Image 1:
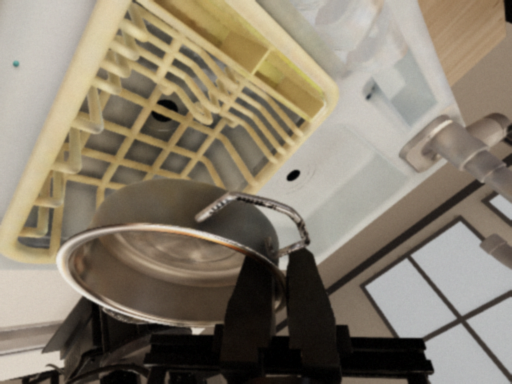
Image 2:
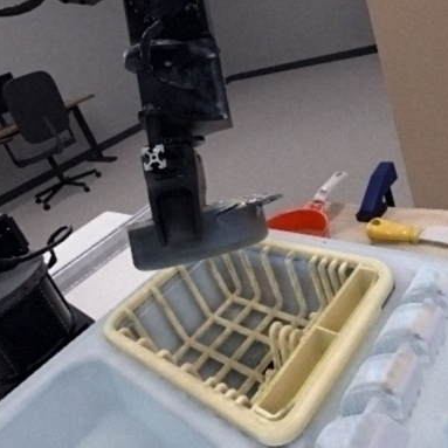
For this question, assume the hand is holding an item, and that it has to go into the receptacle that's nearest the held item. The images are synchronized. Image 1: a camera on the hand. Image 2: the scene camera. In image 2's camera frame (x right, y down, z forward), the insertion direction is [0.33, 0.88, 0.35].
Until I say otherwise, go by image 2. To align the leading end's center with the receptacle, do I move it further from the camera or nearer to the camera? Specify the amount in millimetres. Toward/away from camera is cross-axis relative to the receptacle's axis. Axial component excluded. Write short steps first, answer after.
Image 2: leading end at (204, 254), receptacle at (234, 297)
Image 1: leading end at (192, 235), receptacle at (179, 175)
Let g be the gap along the axis, d the offset away from image 2's camera, and s the offset to the right in image 2
s ≈ -6.2 mm
In image 2 it looks 33.6 mm out along the axis: 0.81 g + 0.58 d + 0.01 s = 33.6
In image 1 it looks -4.2 mm across the axis (right is positive): -0.96 d - 0.27 s = -4.2
Solving: g = 37.2 mm, d = 6.1 mm
Answer: Nearer, 6.1 mm

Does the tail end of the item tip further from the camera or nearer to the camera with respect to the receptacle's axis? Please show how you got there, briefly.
Leading end at (204, 254)
10 mm back along its center line: (201, 239)
If it were straight, that would be at (199, 242)
The difference has a component of 2.8 px further from the camera
At about 0.68 px/mm, that's 2.8 / 0.68 = 4.1 mm
Its tail end leans asin(4.1 / 10) = 24° that way, so its leading end points nearer to the camera
Answer: Further

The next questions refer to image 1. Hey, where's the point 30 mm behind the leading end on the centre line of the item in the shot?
(178, 290)

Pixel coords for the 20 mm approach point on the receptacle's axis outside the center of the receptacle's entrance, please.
(188, 200)

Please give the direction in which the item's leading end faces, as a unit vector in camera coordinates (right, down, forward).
[0.05, -0.73, 0.68]

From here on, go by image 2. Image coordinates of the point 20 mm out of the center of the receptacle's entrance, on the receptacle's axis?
(224, 274)

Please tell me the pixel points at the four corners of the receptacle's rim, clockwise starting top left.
(104, 323), (213, 231), (388, 265), (278, 429)

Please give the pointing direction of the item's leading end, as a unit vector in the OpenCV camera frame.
[0.24, 0.97, -0.10]

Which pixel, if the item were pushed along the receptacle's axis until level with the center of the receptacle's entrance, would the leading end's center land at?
(224, 296)

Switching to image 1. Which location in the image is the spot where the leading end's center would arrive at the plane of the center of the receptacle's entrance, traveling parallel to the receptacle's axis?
(175, 186)

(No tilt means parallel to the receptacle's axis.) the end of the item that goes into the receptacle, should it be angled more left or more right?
left

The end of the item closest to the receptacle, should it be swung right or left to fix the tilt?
It should be swung left.

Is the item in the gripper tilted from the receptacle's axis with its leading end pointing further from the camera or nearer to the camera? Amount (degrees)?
Further, 5°

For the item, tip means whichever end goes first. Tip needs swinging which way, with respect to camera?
Toward the camera.

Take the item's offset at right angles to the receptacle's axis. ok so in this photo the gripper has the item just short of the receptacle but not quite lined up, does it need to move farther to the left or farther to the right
farther to the right
